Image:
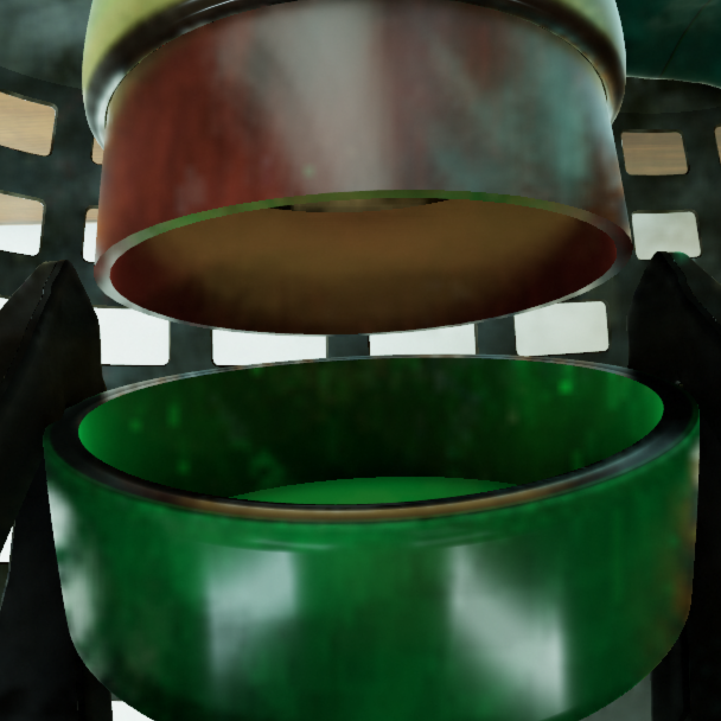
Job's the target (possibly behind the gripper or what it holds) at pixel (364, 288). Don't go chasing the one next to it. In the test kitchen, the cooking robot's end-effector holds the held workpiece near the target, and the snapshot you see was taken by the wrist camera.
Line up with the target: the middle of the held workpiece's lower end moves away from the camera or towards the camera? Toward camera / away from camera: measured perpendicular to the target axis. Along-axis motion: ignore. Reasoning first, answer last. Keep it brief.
Leading end at (370, 404), target at (364, 288)
Gap along the axis ≈ 13.2 mm
Pushed straight on, it lands at (364, 282)
Its miss has a component of 5.4 px towards the camera
Scale that way ≈ 2.23 px/mm
Offset = 5.4 / 2.23 = 2.4 mm
So: Away

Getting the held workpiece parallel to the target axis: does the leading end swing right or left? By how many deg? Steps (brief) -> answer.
Leading end at (370, 404)
20 mm back along its center line: (378, 576)
If it were straight, that would be at (380, 593)
The difference has a component of 1.6 px left
At about 9.49 px/mm, that's 1.6 / 9.49 = 0.2 mm
Its back end leans asin(0.2 / 20) = 1° that way, so its leading end points right
So: Left, 1°

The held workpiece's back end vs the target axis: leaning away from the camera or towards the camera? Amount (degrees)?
Away, 18°

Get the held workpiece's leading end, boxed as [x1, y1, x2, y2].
[42, 353, 700, 523]

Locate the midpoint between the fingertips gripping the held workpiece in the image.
(365, 300)

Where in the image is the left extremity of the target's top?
(107, 297)

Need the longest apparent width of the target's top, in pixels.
539 px

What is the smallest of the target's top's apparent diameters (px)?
146 px

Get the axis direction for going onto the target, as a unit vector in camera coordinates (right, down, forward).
[-0.05, -0.93, 0.35]

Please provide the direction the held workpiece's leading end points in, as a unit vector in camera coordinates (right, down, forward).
[-0.04, -1.00, 0.05]
